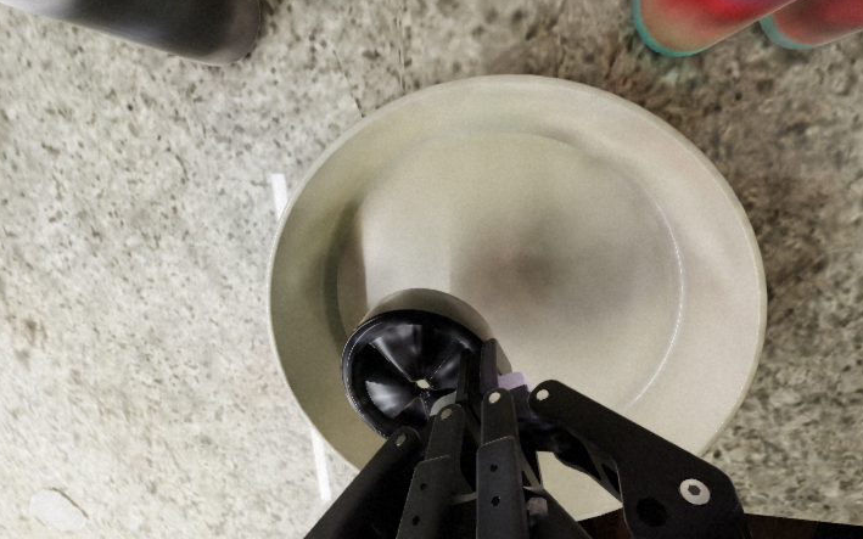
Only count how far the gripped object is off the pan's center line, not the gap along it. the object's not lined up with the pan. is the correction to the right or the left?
to the right
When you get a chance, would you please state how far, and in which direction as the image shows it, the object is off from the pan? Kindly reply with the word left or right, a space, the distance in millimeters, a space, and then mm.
left 37.8 mm
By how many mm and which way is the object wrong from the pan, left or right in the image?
37.8 mm left
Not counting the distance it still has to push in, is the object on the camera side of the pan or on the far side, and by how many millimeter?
On the far side, 15.3 mm.
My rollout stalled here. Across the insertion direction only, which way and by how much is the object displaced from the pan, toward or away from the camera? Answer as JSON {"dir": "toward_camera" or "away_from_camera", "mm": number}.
{"dir": "away_from_camera", "mm": 15.3}
